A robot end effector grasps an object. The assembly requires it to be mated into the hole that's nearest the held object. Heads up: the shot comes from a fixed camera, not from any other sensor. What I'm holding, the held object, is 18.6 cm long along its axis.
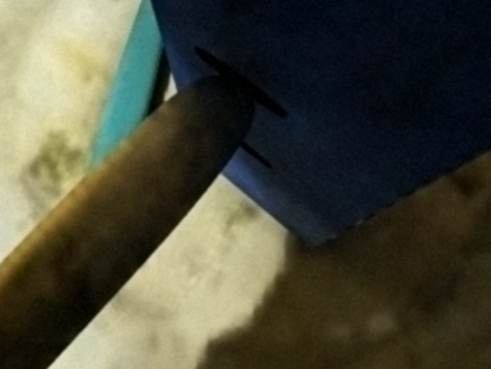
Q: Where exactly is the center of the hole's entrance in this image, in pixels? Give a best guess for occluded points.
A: (238, 81)
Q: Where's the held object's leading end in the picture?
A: (238, 85)
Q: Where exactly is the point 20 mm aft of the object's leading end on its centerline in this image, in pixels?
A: (162, 164)
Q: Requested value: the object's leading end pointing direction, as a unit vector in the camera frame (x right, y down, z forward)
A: [0.68, -0.67, 0.29]
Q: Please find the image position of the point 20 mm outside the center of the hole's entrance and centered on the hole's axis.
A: (163, 163)
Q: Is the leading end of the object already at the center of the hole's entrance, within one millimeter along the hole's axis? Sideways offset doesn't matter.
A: Yes
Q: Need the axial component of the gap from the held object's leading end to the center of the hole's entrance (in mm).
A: 1
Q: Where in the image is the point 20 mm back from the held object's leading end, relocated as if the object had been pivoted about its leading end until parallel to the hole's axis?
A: (163, 167)
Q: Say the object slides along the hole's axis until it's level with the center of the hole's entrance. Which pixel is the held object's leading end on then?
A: (241, 82)
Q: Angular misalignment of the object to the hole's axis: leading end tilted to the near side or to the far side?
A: Far side
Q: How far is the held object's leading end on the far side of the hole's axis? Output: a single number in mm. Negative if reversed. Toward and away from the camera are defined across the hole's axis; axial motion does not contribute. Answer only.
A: 0
